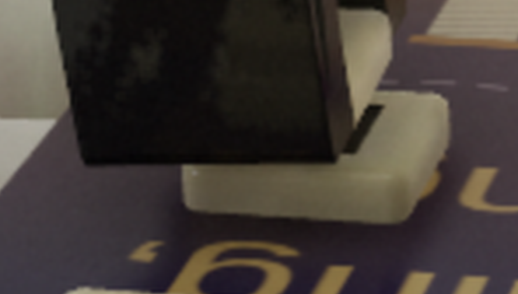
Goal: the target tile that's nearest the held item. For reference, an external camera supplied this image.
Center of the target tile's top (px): (317, 126)
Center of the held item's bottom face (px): (261, 91)
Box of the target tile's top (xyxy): [175, 78, 453, 177]
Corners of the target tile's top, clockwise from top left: (235, 78), (453, 90), (404, 177), (175, 163)
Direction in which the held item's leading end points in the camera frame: [0.05, 0.94, 0.34]
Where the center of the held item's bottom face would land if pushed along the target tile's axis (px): (263, 121)
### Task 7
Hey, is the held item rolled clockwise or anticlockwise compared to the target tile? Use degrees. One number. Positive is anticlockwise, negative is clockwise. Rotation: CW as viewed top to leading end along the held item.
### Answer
2
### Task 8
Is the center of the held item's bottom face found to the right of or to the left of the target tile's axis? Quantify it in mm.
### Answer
5 mm left
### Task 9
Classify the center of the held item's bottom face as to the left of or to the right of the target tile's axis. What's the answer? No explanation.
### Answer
Left
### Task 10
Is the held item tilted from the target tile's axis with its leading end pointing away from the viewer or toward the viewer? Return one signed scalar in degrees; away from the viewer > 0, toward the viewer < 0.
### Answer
0
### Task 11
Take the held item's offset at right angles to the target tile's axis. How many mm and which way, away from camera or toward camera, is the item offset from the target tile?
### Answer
2 mm away from the camera.
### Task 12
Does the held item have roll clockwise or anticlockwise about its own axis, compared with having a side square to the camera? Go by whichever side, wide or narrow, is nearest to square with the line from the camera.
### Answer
Clockwise
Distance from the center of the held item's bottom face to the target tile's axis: 5 mm
